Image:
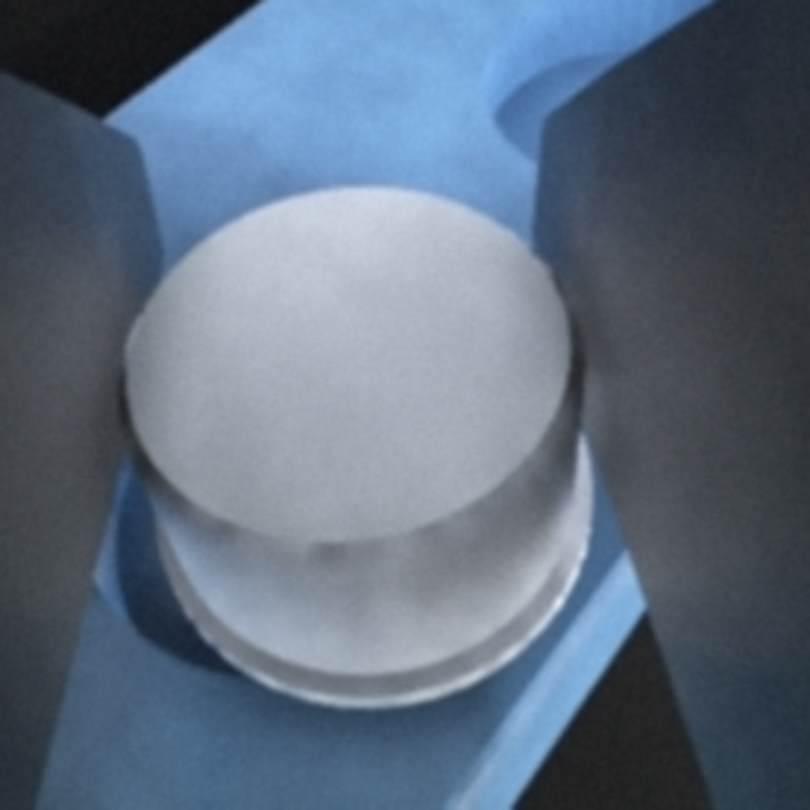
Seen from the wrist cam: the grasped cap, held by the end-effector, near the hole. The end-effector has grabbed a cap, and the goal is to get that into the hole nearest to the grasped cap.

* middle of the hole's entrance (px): (283, 456)
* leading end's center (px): (370, 482)
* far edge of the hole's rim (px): (243, 297)
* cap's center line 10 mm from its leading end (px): (356, 405)
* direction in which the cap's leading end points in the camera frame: [0.13, 0.71, 0.69]
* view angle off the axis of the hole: 30°
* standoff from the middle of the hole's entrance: 4 mm
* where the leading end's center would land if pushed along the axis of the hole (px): (375, 504)
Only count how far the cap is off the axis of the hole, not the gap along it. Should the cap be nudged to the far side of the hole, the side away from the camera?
Yes
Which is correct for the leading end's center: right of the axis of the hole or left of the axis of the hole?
right
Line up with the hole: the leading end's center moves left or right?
left
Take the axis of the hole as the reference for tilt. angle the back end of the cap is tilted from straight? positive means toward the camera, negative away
-4°
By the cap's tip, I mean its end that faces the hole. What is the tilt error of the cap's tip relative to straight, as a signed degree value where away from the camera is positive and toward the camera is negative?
-4°
